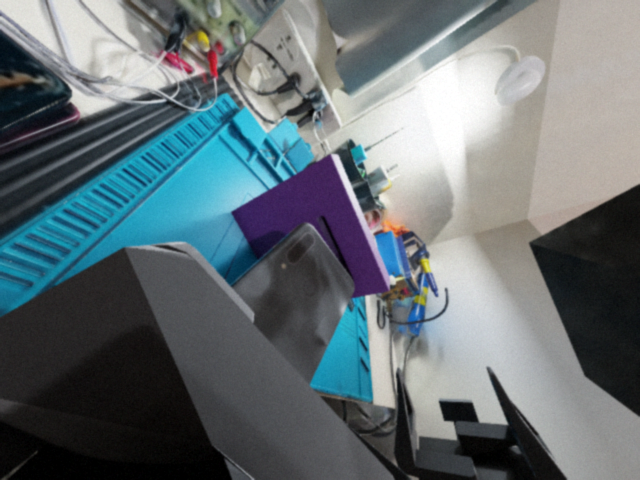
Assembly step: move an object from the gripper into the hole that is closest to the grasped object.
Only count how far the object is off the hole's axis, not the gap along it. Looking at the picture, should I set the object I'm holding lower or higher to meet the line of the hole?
lower
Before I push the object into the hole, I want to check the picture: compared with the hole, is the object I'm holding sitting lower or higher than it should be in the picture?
higher
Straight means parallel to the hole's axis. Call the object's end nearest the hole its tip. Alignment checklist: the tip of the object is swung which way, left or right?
right
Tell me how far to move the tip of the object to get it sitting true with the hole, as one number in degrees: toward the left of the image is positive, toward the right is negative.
9.2°
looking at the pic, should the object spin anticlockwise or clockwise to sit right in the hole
clockwise
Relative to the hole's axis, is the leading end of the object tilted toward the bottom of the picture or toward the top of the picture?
up
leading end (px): [331, 254]
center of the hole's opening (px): [336, 251]
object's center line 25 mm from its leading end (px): [317, 273]
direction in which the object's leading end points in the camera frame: [0.47, -0.54, 0.70]
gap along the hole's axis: 23.6 mm
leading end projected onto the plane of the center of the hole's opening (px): [338, 244]
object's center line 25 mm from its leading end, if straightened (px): [322, 268]
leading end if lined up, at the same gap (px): [329, 261]
